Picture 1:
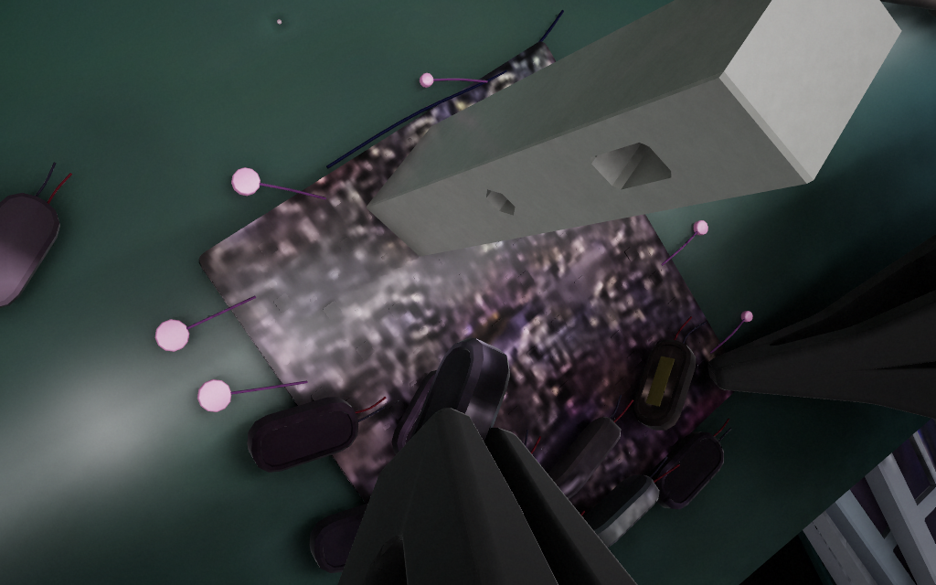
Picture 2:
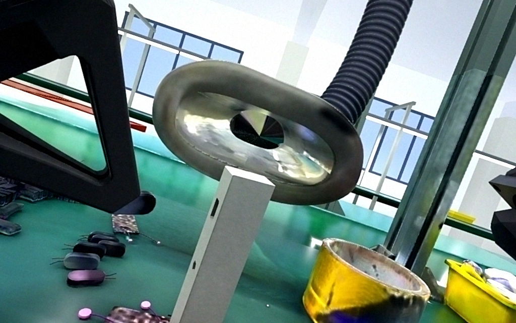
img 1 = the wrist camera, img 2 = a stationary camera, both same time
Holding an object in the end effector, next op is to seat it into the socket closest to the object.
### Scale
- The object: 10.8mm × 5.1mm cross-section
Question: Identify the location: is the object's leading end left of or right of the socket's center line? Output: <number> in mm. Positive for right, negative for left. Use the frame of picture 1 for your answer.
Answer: -2
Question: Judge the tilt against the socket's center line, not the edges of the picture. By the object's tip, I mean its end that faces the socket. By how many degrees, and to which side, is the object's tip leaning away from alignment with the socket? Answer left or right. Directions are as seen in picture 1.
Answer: 14 degrees, left
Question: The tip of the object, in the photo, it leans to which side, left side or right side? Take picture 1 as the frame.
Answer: left
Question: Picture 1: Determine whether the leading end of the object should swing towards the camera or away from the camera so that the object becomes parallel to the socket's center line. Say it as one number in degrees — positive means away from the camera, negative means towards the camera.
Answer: +9
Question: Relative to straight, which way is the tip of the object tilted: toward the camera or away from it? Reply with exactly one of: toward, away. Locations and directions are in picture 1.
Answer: toward
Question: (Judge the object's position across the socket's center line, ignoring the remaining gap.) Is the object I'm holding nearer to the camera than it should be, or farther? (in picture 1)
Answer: It's farther than it should be.
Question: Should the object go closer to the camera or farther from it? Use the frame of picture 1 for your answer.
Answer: Closer
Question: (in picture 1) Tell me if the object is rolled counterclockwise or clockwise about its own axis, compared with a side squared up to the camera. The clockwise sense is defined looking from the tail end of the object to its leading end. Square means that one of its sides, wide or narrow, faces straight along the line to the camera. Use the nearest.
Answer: Clockwise
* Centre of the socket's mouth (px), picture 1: (629, 167)
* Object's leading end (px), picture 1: (484, 343)
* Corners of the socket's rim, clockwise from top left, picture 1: (586, 158), (644, 140), (676, 176), (616, 190)
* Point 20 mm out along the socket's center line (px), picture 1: (546, 287)
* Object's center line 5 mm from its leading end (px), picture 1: (469, 382)
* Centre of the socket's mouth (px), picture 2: (214, 209)
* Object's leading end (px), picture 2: (154, 203)
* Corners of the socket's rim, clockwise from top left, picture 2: (216, 197), (219, 201), (211, 222), (209, 217)
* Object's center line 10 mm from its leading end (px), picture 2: (132, 202)
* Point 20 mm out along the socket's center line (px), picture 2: (176, 202)
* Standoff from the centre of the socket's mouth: 29 mm
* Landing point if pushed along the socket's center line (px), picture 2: (212, 214)
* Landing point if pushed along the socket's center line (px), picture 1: (609, 165)
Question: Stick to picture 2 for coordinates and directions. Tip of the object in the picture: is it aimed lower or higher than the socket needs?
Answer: higher
